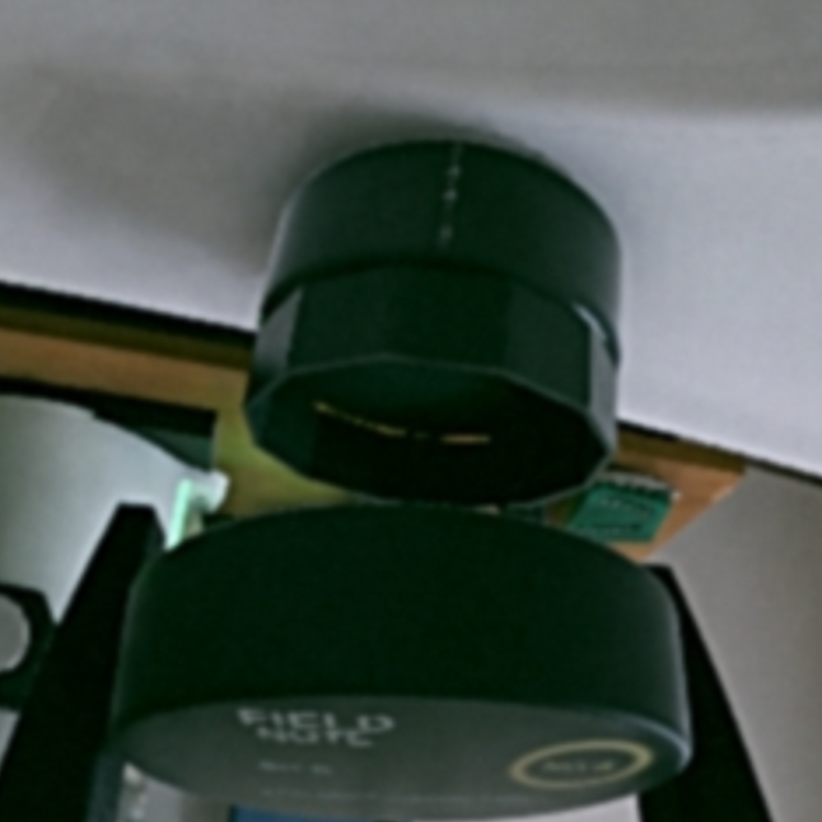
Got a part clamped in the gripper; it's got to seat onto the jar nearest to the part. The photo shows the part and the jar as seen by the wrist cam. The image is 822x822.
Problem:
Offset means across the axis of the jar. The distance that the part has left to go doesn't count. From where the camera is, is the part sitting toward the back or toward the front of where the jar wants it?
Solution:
front
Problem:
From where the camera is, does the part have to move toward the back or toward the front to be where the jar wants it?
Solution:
back
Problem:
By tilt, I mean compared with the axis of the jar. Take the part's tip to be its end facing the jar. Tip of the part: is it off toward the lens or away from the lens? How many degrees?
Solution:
Away from the lens, 12°
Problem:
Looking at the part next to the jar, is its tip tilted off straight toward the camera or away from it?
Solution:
Its tip is tilted off away from the camera.
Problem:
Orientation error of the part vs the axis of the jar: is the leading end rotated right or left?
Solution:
left
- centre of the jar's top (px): (425, 449)
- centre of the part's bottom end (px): (401, 637)
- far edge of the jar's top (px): (418, 507)
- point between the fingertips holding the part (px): (401, 555)
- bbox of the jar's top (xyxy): [243, 359, 609, 509]
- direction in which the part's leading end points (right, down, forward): [-0.03, -0.88, 0.48]
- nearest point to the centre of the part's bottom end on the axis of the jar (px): (402, 663)
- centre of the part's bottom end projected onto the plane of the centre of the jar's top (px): (429, 384)
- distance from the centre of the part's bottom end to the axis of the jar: 25 mm
